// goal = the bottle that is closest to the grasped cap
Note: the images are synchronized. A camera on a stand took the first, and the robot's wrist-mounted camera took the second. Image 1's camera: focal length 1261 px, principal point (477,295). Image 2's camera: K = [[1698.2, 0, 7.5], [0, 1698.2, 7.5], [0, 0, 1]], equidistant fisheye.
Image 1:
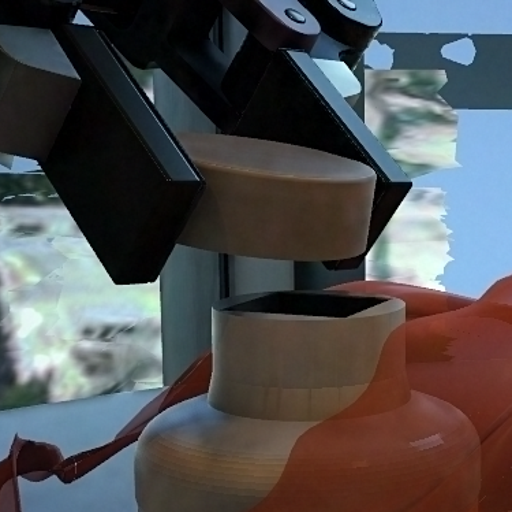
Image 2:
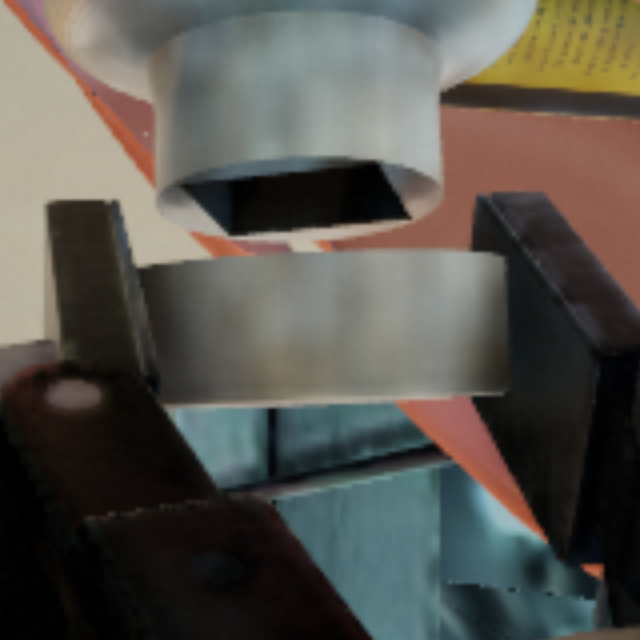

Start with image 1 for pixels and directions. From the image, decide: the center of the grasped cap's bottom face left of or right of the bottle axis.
Left
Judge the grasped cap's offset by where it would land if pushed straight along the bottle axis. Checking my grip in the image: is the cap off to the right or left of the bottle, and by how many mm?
Left, 9.8 mm
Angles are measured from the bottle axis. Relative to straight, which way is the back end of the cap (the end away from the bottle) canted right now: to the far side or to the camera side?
Camera side
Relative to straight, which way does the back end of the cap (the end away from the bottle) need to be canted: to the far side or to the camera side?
Far side
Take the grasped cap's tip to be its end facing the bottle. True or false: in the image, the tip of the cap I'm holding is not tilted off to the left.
False
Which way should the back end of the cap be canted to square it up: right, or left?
It should be canted left.
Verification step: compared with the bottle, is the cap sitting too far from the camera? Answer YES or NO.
YES
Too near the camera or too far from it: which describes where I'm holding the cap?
Too far from it.
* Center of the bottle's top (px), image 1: (309,303)
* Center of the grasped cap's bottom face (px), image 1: (247,230)
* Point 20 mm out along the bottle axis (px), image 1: (308,178)
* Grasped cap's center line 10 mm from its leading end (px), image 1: (255,171)
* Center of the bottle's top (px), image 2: (299,202)
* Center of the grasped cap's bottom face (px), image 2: (305,271)
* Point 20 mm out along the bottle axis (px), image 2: (304,387)
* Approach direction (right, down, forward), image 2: [0.03, -0.92, 0.40]
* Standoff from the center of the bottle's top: 11.0 mm
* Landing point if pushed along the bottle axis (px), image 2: (301,165)
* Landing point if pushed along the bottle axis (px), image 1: (248,296)
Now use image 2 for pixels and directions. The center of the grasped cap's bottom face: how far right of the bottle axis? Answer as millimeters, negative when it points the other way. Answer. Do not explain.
0.3
